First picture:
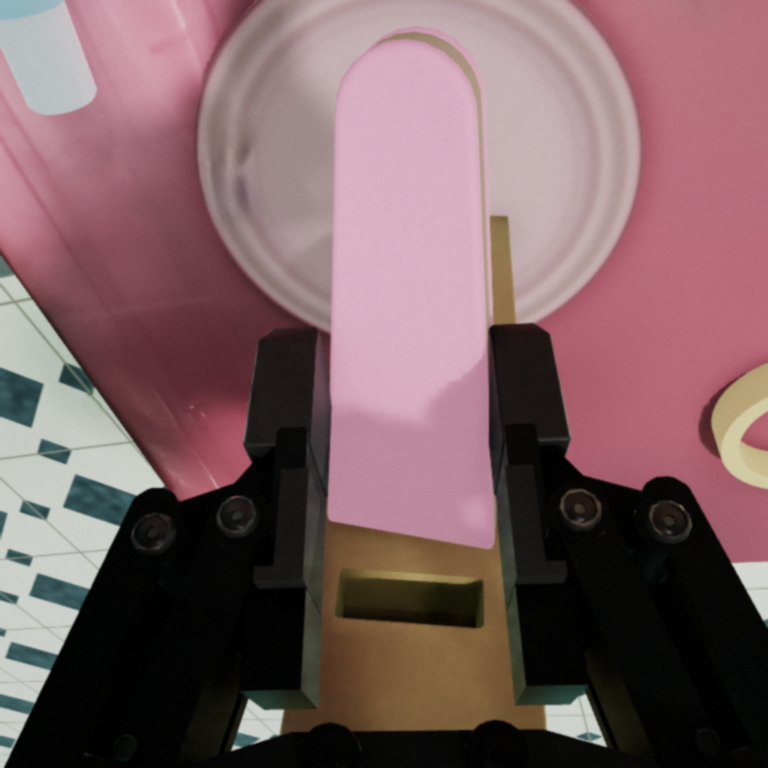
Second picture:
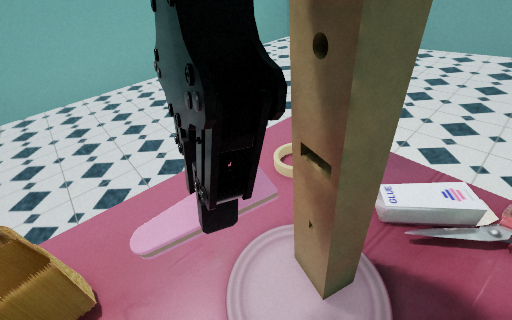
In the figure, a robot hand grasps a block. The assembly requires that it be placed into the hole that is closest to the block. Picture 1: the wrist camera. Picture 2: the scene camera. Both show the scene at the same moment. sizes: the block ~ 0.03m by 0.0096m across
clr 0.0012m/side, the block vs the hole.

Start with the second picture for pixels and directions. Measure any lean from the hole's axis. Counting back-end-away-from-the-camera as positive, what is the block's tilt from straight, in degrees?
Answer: 4.3 degrees
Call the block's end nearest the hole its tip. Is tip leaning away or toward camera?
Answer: toward
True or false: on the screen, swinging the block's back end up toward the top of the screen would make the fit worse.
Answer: False
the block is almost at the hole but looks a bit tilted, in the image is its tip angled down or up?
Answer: its tip is angled up.
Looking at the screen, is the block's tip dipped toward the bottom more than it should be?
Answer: No
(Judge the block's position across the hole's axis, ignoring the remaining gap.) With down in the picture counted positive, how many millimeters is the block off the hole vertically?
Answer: -2.2 mm
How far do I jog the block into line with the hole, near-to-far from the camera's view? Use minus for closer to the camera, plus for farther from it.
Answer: +2.3 mm
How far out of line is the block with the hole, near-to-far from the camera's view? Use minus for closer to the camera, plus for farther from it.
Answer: -2.3 mm
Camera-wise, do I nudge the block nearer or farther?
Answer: farther
